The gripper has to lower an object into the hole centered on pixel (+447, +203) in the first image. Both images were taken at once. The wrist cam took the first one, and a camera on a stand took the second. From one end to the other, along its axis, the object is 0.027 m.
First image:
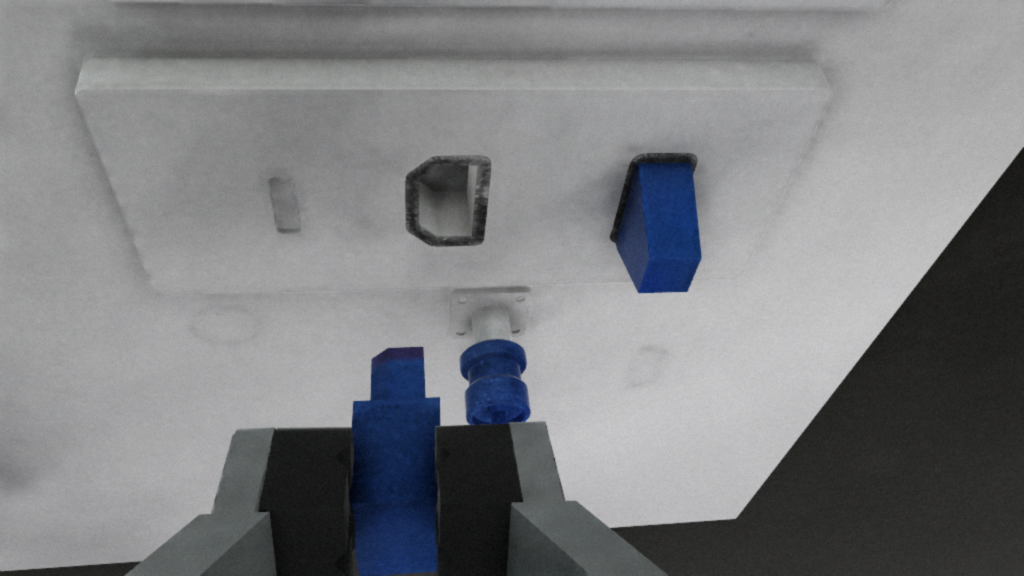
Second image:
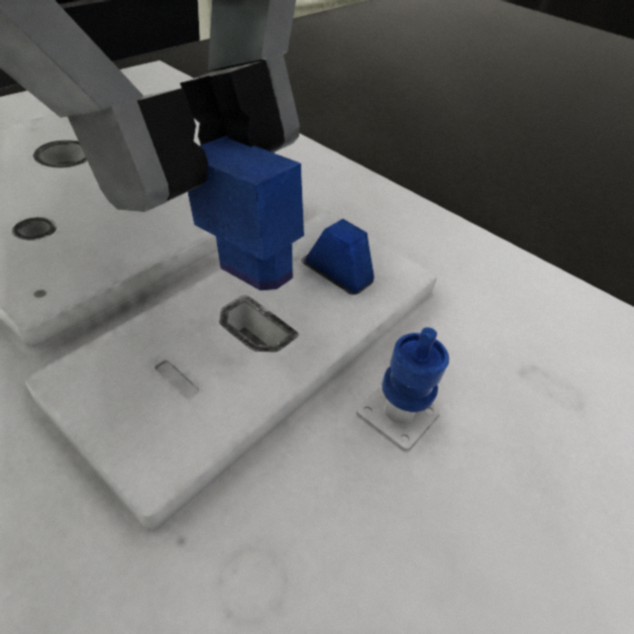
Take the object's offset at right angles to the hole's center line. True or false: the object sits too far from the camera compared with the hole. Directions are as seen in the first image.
True
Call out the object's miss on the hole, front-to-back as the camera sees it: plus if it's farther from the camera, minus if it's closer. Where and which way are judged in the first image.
+7.7 mm
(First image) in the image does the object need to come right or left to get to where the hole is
right
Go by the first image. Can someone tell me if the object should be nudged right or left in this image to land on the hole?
It should be nudged right.
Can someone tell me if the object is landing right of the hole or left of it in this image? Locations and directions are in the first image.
It's landing left of it.
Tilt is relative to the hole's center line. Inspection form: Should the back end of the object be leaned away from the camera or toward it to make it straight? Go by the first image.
The back end should be leaned 7° away from the camera.
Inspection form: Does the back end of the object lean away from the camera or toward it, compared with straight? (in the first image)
The back end leans 7° toward the camera.
